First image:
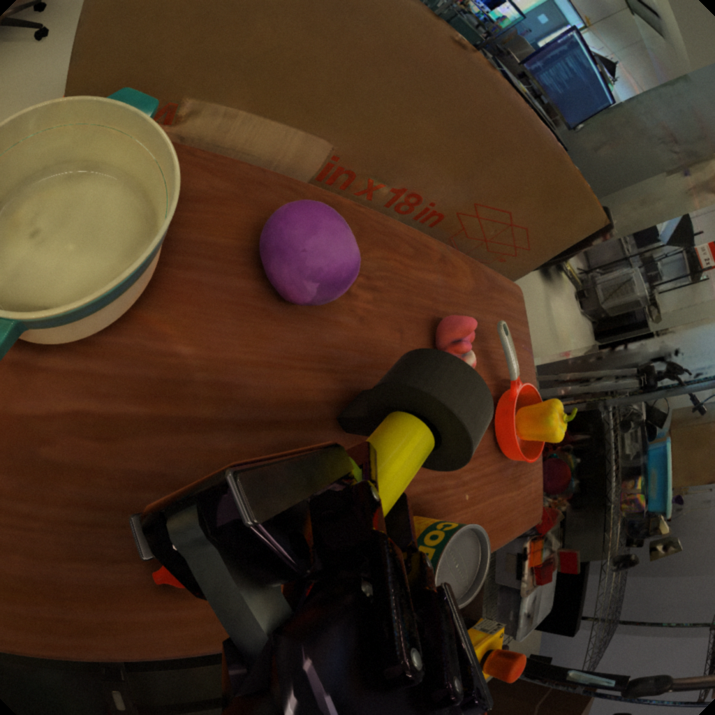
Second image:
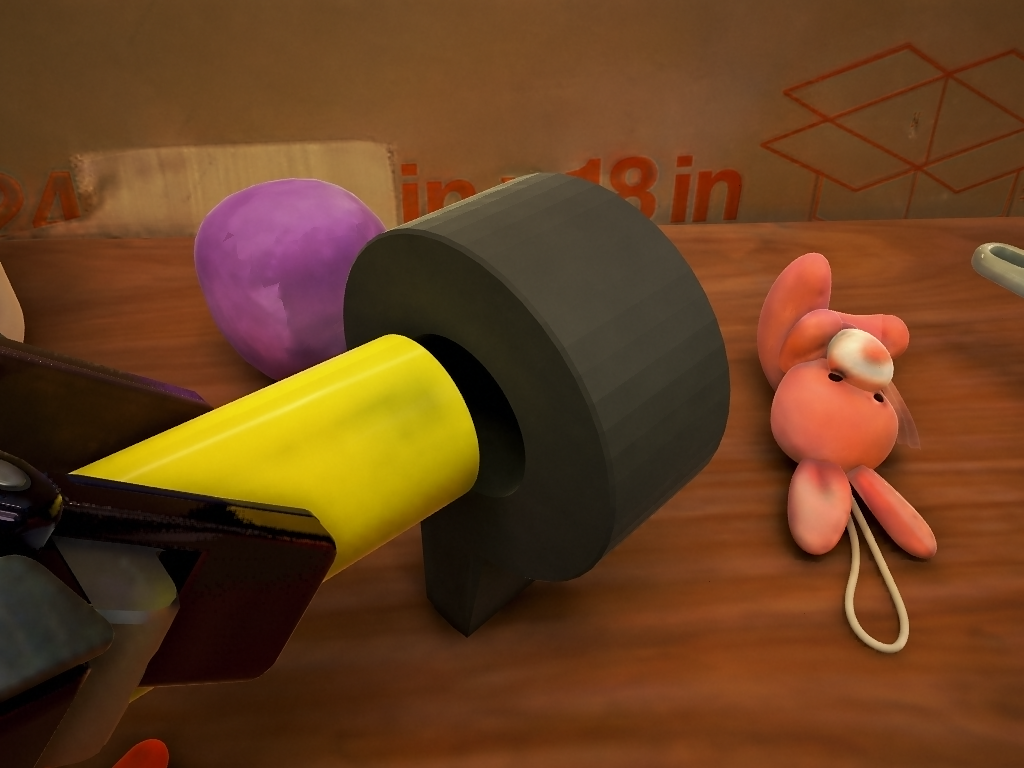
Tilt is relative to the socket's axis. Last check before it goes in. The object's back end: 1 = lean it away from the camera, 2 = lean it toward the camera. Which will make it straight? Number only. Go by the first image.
1
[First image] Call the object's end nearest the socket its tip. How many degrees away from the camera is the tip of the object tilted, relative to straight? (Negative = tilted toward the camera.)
3°
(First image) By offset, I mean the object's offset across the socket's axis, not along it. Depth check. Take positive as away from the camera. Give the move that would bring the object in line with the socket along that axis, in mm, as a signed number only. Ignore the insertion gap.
+3.1
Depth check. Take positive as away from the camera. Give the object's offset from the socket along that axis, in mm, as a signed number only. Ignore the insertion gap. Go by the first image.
-3.1
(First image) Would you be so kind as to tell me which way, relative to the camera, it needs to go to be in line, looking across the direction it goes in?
Away from the camera
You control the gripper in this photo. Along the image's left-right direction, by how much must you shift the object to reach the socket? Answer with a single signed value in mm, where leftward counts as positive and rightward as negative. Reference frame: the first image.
-2.2 mm
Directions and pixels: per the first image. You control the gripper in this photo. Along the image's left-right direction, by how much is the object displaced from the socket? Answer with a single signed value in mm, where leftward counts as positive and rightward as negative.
+2.2 mm
